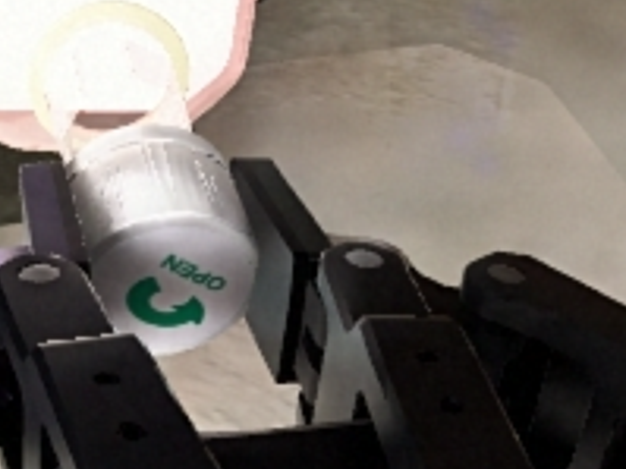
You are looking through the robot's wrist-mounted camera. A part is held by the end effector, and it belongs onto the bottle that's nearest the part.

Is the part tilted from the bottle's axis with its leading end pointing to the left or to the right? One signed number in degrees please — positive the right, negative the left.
-1

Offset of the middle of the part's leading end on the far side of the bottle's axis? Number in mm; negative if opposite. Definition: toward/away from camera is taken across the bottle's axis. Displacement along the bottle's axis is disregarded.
4

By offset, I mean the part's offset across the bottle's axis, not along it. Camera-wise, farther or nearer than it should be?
Farther

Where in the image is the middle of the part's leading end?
(140, 199)

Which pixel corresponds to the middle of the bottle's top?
(126, 139)

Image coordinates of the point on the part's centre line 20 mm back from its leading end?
(159, 278)

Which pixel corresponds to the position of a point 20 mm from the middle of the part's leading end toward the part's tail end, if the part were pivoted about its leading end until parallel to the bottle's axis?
(158, 278)

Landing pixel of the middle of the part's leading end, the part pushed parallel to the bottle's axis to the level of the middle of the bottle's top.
(131, 156)
